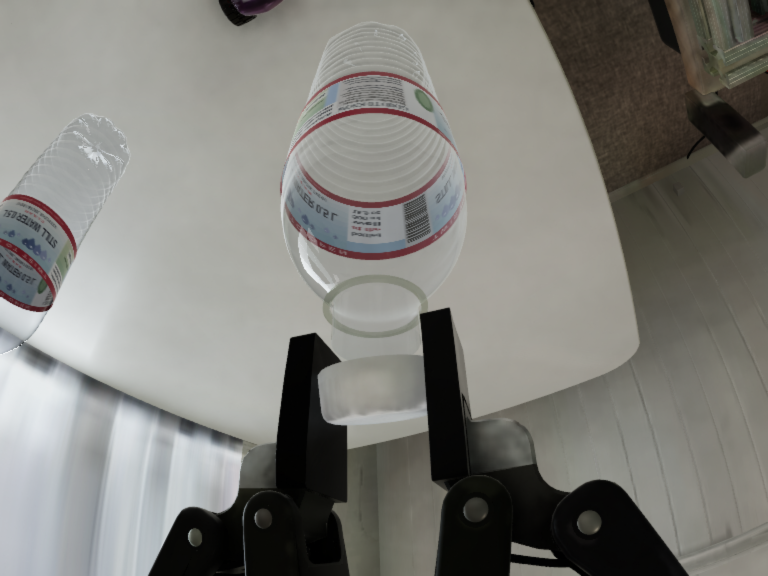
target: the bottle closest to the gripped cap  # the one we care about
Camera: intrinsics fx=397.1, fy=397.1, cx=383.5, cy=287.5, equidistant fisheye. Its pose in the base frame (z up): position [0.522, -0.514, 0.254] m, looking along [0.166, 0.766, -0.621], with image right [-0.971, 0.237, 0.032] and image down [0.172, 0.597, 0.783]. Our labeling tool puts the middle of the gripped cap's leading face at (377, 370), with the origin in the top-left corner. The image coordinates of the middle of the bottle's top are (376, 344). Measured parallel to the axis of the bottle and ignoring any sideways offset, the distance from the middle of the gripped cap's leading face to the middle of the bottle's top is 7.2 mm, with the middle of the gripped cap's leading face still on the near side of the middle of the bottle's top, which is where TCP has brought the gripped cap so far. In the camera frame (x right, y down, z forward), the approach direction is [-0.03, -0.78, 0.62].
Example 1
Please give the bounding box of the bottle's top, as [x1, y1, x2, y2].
[330, 319, 421, 364]

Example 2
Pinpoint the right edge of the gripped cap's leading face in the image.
(435, 363)

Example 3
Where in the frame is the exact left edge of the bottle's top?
(330, 345)

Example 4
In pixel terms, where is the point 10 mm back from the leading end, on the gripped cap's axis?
(381, 411)

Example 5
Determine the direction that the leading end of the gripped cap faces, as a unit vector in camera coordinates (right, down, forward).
[-0.11, -0.91, 0.41]

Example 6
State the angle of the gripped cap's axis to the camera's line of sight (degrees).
78 degrees

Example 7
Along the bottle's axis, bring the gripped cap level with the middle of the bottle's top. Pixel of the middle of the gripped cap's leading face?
(376, 344)

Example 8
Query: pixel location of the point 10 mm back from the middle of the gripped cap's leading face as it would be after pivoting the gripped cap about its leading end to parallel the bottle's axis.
(378, 409)

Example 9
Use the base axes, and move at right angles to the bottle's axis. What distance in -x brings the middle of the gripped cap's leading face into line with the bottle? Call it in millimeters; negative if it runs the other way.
0.0

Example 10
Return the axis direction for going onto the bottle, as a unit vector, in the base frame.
[0.00, 0.00, -1.00]

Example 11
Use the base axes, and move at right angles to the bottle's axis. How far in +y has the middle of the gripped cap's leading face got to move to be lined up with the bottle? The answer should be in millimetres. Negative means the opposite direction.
-0.1

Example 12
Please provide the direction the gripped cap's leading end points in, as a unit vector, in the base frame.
[0.02, -0.25, -0.97]

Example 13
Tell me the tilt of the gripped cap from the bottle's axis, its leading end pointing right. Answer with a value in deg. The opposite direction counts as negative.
-5

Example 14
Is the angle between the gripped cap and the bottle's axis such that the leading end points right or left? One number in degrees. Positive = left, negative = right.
5

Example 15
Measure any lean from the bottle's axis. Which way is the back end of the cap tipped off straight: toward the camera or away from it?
The back end is tipped away from the camera.

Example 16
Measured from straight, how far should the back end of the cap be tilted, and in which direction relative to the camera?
14°, toward the camera
